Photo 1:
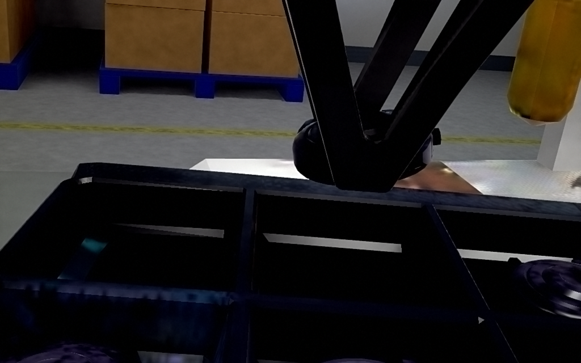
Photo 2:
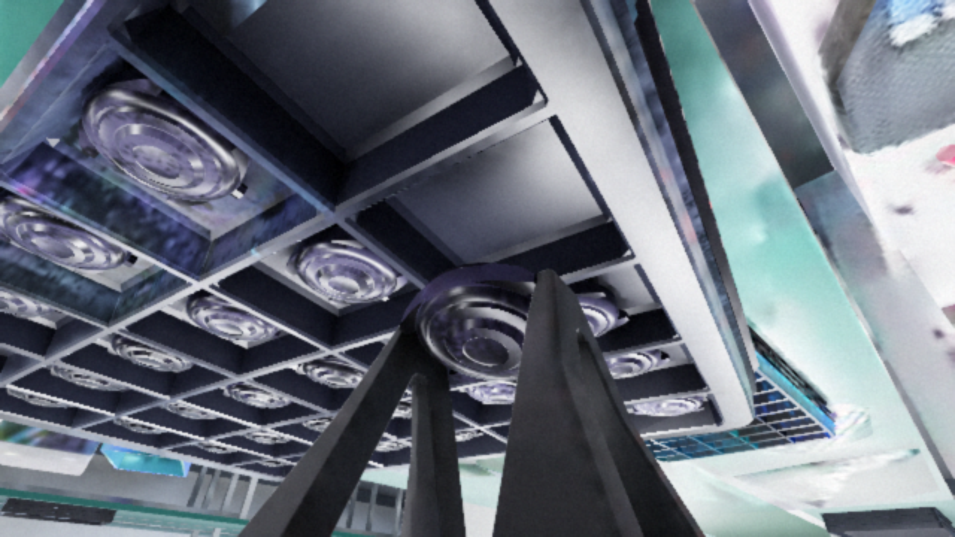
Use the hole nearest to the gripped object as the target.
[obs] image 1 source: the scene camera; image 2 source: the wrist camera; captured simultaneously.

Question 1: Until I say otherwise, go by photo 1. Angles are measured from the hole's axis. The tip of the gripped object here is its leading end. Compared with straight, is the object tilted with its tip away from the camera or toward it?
It's tilted with its tip away from the camera.
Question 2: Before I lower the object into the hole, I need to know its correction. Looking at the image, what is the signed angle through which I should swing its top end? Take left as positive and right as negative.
-12°
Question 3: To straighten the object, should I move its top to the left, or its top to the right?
Top to the right
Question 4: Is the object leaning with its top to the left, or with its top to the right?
Top to the left
